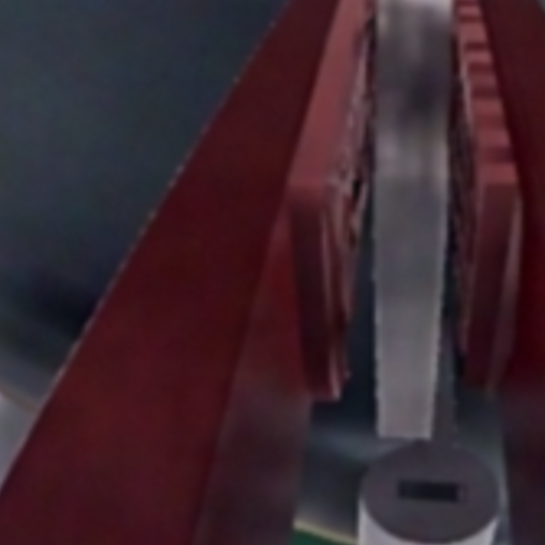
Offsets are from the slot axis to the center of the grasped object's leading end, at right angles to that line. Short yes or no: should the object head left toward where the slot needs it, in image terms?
No
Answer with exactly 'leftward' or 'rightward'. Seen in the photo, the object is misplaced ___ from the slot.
leftward
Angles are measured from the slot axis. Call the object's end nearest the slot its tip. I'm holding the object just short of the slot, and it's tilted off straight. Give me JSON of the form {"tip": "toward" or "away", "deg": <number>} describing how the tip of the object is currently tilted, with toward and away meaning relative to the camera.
{"tip": "away", "deg": 2}
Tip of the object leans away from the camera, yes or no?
Yes
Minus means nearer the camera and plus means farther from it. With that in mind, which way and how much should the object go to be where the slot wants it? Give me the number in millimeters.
-2.2 mm
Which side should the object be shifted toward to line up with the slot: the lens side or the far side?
the lens side
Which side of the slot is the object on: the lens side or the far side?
the far side
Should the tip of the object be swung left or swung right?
It should be swung left.
